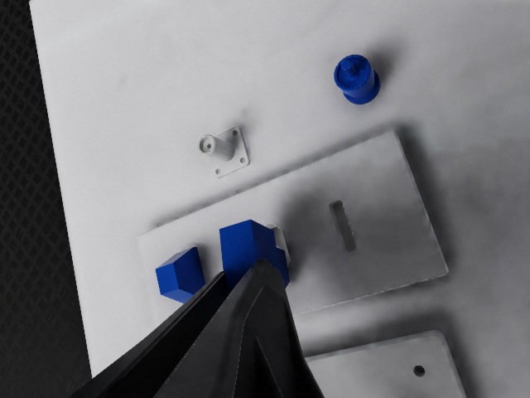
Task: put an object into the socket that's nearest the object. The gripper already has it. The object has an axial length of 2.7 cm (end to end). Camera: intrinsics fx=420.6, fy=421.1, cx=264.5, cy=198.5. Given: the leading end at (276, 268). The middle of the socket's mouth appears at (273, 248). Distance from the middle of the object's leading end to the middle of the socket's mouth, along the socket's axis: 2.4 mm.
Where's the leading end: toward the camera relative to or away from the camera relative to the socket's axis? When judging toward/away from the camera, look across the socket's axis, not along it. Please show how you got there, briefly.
Leading end at (276, 268), socket at (273, 248)
Gap along the axis ≈ 2.4 mm
Pushed straight in, it lands at (279, 268)
Its miss has a component of 4.0 px toward the camera
Scale that way ≈ 2.49 px/mm
Offset = 4.0 / 2.49 = 1.6 mm
So: Toward
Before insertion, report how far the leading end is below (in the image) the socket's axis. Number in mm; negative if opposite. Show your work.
Leading end at (276, 268), socket at (273, 248)
Gap along the axis ≈ 2.4 mm
Pushed straight in, it lands at (279, 268)
Its miss has a component of 19.9 px down in the image
Scale that way ≈ 2.77 px/mm
Offset = 19.9 / 2.77 = 7.2 mm
So: 7.2
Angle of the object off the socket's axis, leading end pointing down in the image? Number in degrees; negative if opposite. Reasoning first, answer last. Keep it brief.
Leading end at (276, 268)
20 mm back along its center line: (249, 259)
If it were straight, that would be at (250, 272)
The difference has a component of 12.4 px up in the image
At about 3.2 px/mm, that's 12.4 / 3.2 = 3.9 mm
Its tail end leans asin(3.9 / 20) = 11° that way, so its leading end points down in the image
So: 11
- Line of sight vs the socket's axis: 25 degrees
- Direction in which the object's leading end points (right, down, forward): [0.46, 0.28, 0.84]
